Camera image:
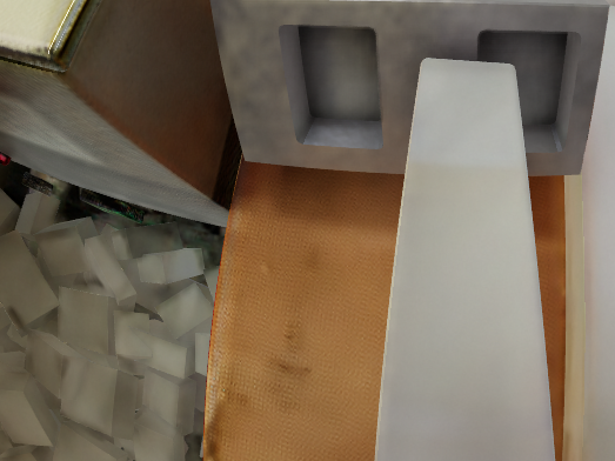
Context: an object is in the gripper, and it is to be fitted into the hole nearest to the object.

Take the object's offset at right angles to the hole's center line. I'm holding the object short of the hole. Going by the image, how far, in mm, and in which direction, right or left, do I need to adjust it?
21.6 mm, right
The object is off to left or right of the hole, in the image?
Left
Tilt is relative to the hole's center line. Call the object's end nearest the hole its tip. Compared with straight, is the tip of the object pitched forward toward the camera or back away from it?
The tip is pitched forward toward the camera.
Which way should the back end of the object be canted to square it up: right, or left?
It should be canted right.
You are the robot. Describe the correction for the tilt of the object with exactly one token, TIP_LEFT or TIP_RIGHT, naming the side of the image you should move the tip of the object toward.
TIP_LEFT
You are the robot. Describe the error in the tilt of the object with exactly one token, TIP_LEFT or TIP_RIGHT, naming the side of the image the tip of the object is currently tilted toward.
TIP_RIGHT
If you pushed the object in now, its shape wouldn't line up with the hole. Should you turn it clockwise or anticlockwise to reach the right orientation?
Turn it anticlockwise.
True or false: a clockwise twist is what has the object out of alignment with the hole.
True
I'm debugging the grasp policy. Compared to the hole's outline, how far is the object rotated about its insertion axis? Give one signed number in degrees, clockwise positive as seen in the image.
3°
